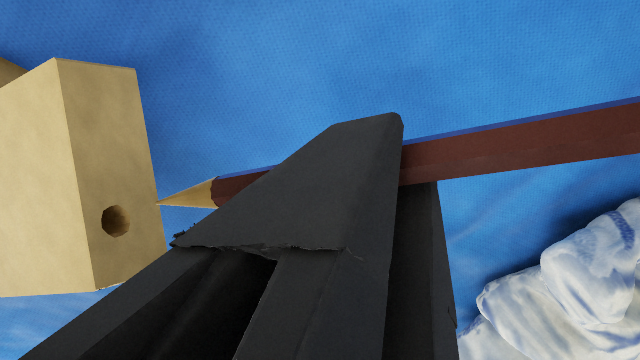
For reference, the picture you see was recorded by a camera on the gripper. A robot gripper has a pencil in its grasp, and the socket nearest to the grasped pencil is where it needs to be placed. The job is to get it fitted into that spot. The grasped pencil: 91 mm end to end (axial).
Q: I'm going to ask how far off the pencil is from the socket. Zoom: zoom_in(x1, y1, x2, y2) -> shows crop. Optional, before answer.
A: zoom_in(60, 90, 270, 300)
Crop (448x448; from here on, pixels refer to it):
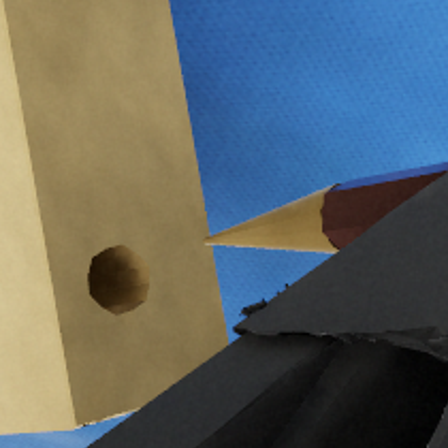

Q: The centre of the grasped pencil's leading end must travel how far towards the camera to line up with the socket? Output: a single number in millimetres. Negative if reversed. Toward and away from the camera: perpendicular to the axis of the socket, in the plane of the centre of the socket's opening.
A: -1.4

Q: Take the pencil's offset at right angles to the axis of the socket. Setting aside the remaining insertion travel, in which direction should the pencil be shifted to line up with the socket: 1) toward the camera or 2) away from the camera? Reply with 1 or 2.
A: 2

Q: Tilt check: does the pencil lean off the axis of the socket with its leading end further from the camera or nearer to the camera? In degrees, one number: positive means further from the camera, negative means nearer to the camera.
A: -1

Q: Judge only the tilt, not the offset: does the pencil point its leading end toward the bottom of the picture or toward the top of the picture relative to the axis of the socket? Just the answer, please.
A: up

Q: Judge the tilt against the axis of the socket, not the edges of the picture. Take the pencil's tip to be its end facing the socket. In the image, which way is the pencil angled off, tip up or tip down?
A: Tip up
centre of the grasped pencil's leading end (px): (205, 241)
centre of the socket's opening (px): (119, 279)
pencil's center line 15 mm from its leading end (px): (308, 224)
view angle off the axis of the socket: 34°

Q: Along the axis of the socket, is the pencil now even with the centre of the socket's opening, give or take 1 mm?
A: no
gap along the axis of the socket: 17.9 mm
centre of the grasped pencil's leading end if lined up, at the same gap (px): (220, 259)
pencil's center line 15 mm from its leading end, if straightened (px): (305, 219)
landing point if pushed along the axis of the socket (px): (104, 262)
